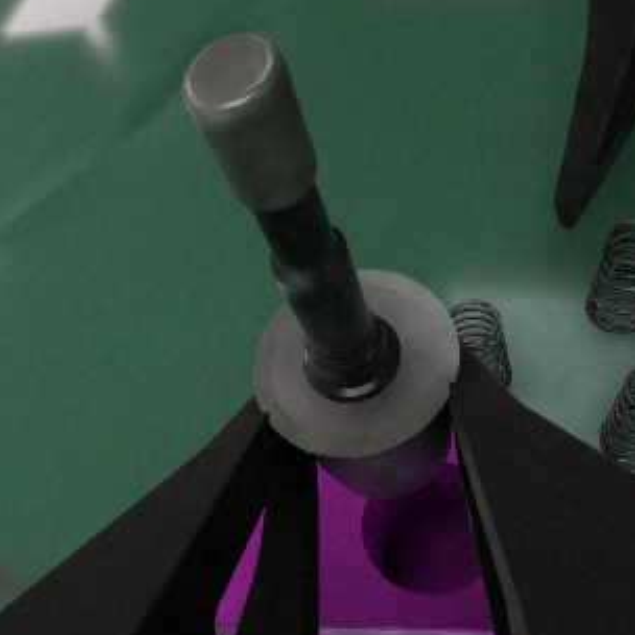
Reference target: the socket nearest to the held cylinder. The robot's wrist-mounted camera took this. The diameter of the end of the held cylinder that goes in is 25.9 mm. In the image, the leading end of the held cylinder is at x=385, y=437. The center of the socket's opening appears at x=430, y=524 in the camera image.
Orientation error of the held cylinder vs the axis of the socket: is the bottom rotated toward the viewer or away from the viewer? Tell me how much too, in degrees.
Away, 6°
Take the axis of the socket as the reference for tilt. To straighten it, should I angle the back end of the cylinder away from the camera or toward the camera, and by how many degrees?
Away from the camera, 6 degrees
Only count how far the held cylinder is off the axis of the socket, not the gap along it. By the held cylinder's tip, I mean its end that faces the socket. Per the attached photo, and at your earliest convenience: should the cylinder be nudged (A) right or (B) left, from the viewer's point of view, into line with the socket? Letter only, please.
A
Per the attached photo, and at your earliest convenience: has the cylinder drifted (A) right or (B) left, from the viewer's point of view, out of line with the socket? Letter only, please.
B
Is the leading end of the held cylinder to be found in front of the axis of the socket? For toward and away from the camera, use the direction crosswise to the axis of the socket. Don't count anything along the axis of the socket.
No
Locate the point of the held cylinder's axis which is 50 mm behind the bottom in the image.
x=324, y=294
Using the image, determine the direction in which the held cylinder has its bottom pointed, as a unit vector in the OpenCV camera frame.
[0.26, 0.36, 0.89]
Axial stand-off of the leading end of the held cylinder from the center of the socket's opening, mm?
25 mm
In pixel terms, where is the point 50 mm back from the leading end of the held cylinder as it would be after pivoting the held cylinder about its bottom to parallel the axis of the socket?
x=322, y=261
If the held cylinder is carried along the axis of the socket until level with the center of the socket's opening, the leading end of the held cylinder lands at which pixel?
x=403, y=487
